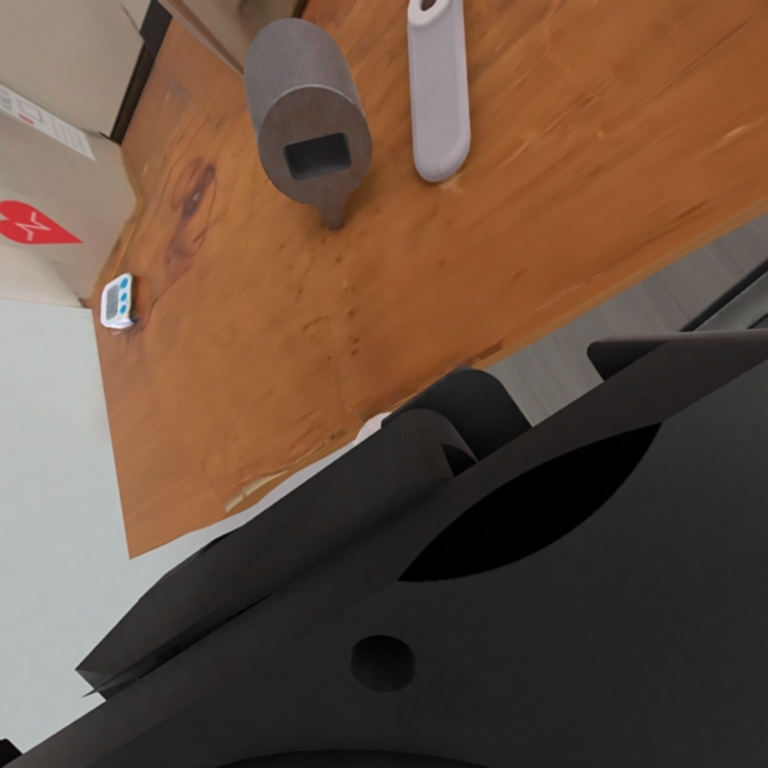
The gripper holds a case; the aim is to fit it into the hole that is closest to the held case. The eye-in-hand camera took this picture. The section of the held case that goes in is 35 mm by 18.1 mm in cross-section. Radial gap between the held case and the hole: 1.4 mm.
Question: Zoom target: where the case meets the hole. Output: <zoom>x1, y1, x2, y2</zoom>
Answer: <zoom>80, 0, 540, 460</zoom>
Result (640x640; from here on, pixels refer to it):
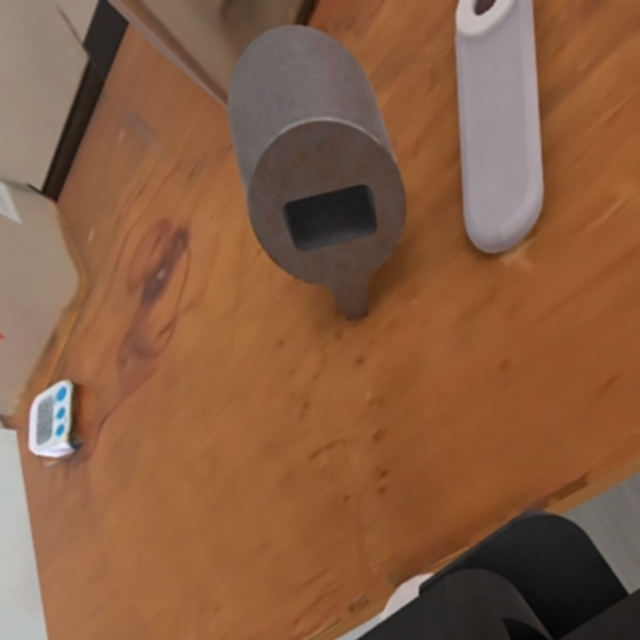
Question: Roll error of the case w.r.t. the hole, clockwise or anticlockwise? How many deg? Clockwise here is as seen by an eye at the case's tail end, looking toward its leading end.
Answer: 27 degrees clockwise
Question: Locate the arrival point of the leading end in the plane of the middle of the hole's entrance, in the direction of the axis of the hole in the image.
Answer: (314, 224)
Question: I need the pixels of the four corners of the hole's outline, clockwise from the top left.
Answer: (278, 204), (371, 181), (378, 233), (297, 253)
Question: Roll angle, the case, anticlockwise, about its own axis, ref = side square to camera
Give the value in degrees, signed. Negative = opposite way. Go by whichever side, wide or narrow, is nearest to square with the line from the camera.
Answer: -27
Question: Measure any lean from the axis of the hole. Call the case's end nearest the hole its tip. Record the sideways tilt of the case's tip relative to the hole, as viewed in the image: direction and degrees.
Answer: Left, 15°
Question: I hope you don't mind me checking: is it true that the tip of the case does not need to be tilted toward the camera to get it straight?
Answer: No
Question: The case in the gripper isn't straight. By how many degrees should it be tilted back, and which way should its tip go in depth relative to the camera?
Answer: 15°, tip toward the camera
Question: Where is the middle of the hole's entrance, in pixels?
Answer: (332, 219)
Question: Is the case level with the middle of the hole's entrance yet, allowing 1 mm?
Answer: No
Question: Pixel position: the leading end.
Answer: (409, 584)
